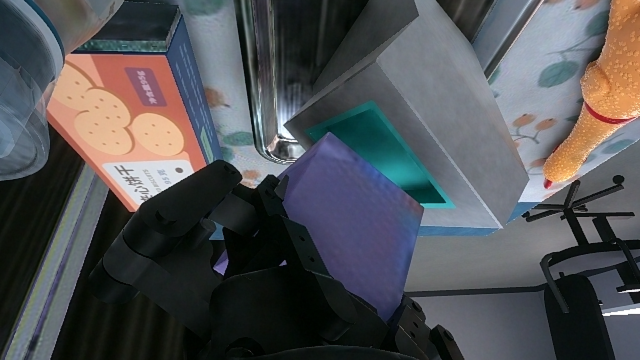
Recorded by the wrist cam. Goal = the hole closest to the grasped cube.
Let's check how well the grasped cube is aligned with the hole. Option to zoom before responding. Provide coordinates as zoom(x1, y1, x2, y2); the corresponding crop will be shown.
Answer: zoom(270, 20, 570, 320)
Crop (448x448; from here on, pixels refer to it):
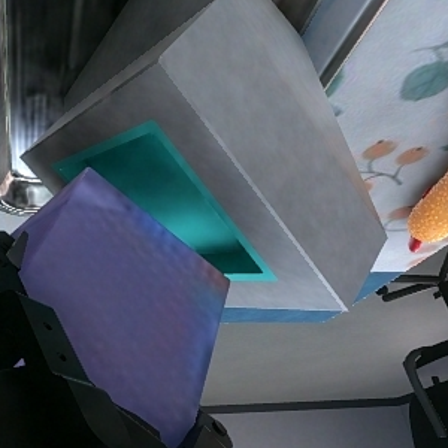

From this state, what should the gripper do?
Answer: Swing the grasped cube's back end 11° left and 14° to the far side, pivoting on its leading end. Turn it 9° clockwise, as seen from its back end. Move the grasped cube 3.1 mm right and 4.5 mm to the near side. Then push it straight in.

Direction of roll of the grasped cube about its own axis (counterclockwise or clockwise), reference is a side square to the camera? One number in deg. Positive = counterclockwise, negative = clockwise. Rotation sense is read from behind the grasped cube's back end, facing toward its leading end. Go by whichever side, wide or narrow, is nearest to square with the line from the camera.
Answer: -19

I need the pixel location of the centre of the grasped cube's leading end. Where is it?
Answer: (107, 257)

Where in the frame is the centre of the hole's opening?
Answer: (151, 216)

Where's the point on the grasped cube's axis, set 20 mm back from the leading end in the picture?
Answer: (89, 294)

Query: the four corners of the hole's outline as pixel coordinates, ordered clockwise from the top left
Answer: (59, 170), (147, 123), (264, 273), (153, 278)

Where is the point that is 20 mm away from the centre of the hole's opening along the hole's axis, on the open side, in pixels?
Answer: (123, 249)

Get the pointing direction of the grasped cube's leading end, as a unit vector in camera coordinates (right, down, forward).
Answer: [0.38, -0.69, 0.61]

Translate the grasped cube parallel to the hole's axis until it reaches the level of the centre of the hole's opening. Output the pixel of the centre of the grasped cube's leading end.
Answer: (142, 215)

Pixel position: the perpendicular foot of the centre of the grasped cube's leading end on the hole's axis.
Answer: (115, 258)
